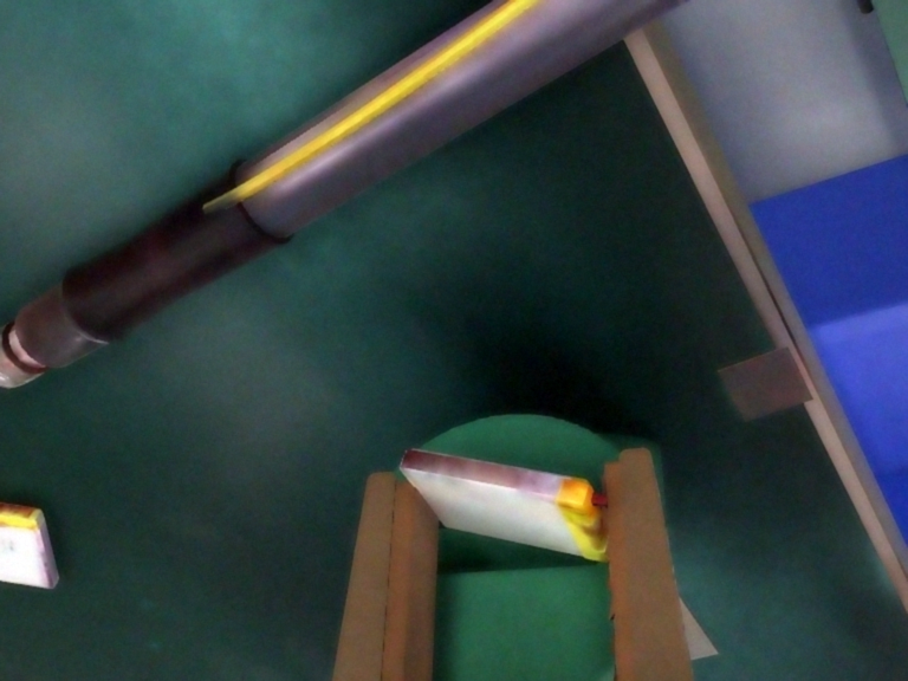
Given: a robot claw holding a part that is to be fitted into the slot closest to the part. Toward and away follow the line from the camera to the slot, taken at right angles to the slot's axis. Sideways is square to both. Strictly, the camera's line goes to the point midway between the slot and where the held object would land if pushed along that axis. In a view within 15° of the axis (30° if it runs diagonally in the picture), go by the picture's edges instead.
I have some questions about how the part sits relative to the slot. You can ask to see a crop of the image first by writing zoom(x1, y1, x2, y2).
zoom(300, 221, 760, 681)
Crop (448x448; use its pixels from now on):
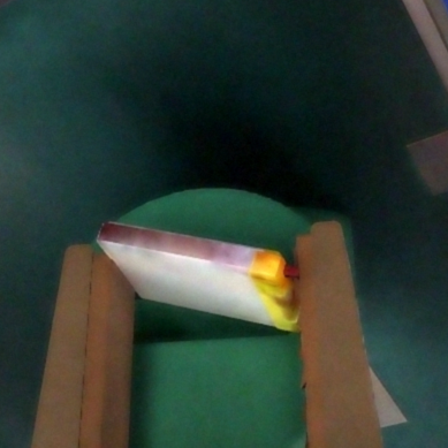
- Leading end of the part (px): (220, 305)
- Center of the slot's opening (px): (196, 317)
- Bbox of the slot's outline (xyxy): [104, 289, 293, 344]
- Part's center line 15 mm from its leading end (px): (199, 260)
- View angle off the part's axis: 28°
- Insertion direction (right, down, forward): [0.25, 0.59, 0.77]
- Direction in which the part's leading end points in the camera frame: [0.26, 0.59, 0.76]
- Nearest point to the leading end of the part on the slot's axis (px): (195, 316)
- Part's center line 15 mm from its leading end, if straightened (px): (201, 261)
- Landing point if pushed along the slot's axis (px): (221, 307)
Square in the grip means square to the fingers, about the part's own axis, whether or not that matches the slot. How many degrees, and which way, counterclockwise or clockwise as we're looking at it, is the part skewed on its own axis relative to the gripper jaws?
17 degrees clockwise
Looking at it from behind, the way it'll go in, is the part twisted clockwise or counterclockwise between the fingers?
clockwise
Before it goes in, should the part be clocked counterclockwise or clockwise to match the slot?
counterclockwise
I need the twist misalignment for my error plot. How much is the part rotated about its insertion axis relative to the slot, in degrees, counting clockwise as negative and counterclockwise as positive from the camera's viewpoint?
-17°
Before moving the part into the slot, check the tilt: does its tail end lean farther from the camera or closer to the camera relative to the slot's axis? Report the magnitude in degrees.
1° farther
